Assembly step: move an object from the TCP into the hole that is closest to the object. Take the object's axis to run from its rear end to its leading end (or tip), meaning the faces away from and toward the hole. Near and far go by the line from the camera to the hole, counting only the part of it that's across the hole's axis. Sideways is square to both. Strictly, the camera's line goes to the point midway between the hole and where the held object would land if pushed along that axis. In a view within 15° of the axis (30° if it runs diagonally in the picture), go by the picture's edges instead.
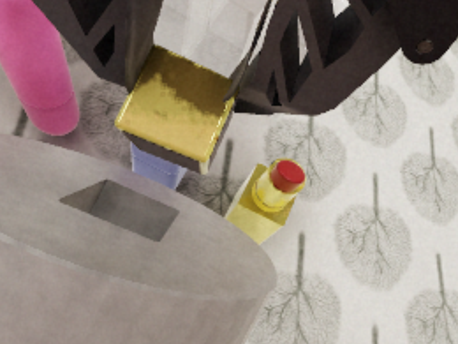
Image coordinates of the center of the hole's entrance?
(129, 206)

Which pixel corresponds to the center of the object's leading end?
(166, 155)

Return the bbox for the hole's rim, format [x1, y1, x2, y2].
[55, 178, 180, 243]

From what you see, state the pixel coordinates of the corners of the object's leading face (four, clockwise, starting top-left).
(110, 125), (206, 164), (205, 176), (136, 148)

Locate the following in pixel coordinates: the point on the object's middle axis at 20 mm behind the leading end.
(197, 88)

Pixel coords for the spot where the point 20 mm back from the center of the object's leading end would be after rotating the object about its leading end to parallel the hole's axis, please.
(201, 87)

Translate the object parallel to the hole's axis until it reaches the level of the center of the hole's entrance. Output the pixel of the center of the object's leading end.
(138, 210)

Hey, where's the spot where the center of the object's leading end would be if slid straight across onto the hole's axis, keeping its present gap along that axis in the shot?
(158, 151)

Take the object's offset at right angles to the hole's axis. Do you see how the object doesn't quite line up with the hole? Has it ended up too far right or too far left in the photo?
It's ended up too far right.

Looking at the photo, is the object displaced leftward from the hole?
No

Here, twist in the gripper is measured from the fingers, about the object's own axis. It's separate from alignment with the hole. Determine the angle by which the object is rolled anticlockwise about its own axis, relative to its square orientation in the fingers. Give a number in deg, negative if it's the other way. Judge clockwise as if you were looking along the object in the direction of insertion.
1

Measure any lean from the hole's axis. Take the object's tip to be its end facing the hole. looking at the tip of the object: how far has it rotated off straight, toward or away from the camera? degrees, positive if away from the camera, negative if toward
-13°

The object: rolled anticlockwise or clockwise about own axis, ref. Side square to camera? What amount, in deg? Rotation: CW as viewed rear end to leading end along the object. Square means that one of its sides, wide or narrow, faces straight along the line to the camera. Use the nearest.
Clockwise, 7°

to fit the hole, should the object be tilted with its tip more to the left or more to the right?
left

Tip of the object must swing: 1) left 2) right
1

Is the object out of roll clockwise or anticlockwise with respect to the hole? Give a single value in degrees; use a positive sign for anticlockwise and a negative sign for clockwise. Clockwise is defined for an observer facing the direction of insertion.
-1
